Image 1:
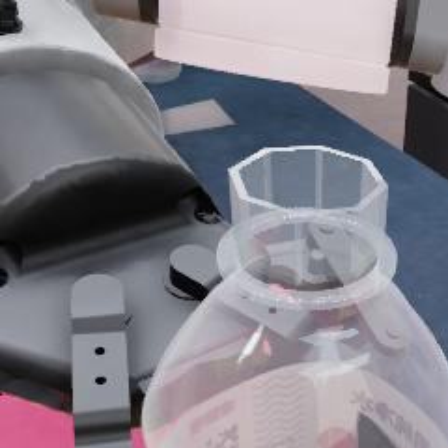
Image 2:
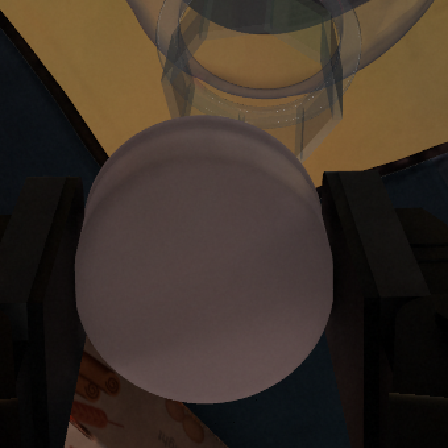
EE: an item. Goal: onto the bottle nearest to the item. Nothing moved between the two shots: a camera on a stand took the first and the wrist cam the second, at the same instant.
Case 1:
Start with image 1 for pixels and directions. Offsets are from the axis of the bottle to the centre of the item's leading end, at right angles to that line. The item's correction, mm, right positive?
4.8 mm

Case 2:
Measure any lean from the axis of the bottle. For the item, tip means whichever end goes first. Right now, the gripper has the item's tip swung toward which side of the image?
Left

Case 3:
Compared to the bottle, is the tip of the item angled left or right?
Left.

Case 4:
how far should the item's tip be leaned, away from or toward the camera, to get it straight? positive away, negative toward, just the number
+17°

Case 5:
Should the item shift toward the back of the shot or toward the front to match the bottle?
Toward the back
